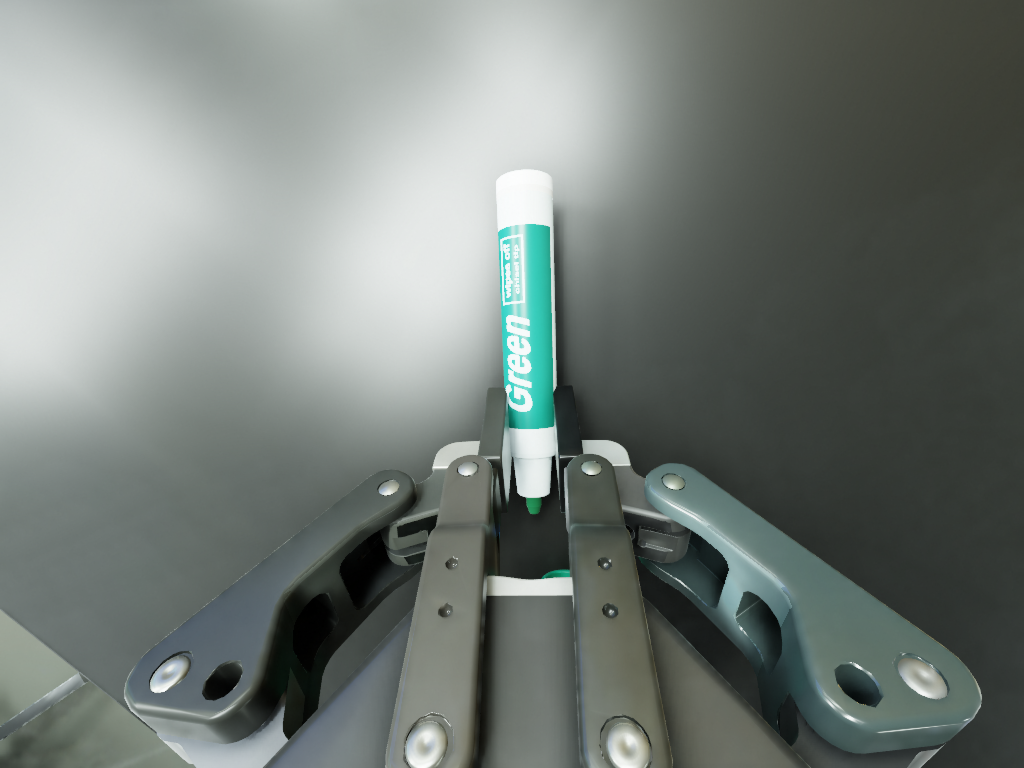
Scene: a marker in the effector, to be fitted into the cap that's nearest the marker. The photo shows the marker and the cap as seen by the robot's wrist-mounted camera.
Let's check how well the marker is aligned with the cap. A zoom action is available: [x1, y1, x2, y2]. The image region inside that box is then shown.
[420, 410, 670, 660]
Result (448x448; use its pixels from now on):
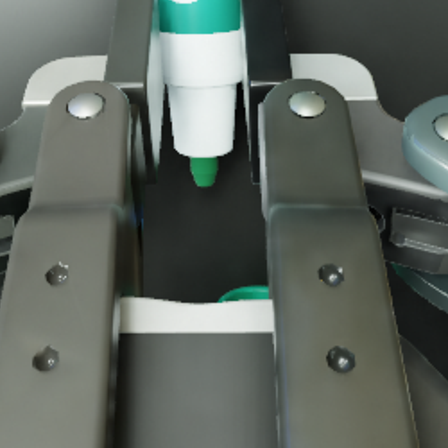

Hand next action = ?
Shift the marker 9.1 mm right and 2.5 mm to the far side. Then slide it straight in.

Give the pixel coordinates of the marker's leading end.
(204, 184)

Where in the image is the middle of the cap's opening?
(257, 304)

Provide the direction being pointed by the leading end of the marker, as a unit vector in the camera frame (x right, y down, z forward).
[0.03, 1.00, 0.06]

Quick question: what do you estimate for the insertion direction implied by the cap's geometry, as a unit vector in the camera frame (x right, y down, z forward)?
[0.05, 1.00, 0.04]

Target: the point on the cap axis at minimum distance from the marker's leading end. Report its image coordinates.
(251, 179)

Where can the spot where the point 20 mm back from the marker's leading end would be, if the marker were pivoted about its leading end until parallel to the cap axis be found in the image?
(200, 81)

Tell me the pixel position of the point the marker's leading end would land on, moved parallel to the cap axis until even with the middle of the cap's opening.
(210, 311)

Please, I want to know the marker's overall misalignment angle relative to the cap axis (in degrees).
1.7
